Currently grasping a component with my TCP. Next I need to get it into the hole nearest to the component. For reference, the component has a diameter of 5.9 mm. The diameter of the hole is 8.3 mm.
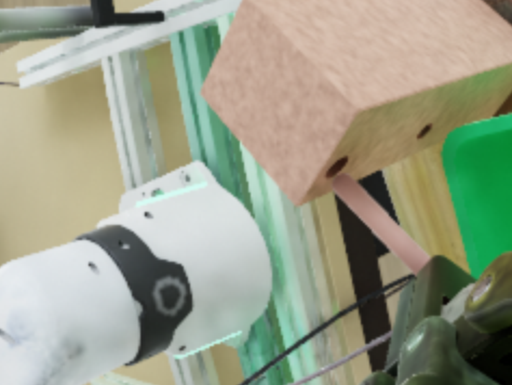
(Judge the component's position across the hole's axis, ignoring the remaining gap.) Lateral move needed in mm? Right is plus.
2 mm
